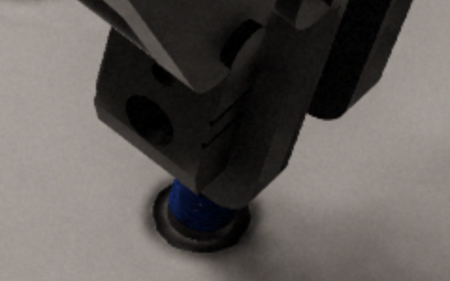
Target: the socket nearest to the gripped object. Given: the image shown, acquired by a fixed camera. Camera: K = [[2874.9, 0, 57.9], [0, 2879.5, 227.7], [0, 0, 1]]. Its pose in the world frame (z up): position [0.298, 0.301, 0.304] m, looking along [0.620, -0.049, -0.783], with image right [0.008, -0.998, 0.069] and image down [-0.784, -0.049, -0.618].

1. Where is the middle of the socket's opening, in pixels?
[201, 214]

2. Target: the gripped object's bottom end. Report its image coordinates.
[202, 205]

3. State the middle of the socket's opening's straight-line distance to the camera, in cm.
34.1 cm

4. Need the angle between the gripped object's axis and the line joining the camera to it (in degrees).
37°

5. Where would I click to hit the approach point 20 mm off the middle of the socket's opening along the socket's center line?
[220, 103]

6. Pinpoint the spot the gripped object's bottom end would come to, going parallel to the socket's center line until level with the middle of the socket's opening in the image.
[201, 211]

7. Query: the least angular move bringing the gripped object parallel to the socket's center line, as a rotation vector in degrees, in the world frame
[-4, 4, 0]

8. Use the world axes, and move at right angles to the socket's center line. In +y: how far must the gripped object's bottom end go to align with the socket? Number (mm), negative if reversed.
0.1

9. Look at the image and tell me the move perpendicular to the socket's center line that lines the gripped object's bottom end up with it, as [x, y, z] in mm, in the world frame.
[-0.5, 0.1, 0.0]
